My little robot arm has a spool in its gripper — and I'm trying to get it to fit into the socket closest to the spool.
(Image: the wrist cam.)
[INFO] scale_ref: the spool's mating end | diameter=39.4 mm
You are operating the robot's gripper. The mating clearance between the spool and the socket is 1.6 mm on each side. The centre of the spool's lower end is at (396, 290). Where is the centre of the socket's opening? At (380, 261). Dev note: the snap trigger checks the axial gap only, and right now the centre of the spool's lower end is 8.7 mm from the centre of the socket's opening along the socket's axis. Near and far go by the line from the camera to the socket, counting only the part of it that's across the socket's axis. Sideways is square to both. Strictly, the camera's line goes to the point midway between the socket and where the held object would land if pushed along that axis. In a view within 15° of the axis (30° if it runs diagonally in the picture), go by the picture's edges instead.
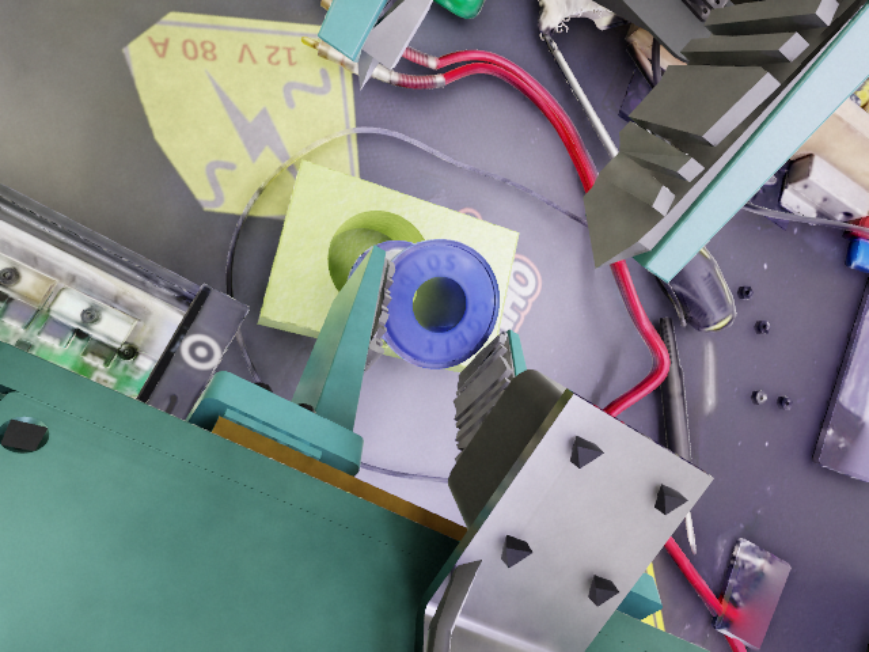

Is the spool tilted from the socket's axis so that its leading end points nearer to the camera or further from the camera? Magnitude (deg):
7° further
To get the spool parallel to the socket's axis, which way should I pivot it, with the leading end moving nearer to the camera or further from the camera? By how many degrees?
7° nearer
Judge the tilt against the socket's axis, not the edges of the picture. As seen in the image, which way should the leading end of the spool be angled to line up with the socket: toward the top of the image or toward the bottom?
bottom
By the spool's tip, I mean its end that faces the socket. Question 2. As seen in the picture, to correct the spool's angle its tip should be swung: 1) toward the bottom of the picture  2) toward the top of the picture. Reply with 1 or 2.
1
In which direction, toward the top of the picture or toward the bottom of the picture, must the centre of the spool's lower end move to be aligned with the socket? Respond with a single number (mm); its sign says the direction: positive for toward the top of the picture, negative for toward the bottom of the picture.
12.9
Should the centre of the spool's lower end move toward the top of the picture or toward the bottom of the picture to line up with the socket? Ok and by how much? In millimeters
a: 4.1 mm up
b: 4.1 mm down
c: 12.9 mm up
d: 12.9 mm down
c
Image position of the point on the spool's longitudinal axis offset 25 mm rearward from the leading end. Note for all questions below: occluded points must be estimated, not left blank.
(414, 297)
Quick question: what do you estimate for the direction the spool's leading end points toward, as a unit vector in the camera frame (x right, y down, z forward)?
[-0.31, -0.15, 0.94]
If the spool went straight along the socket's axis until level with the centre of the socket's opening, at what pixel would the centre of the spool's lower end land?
(390, 293)
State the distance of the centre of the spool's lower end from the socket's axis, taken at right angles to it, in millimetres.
13.3
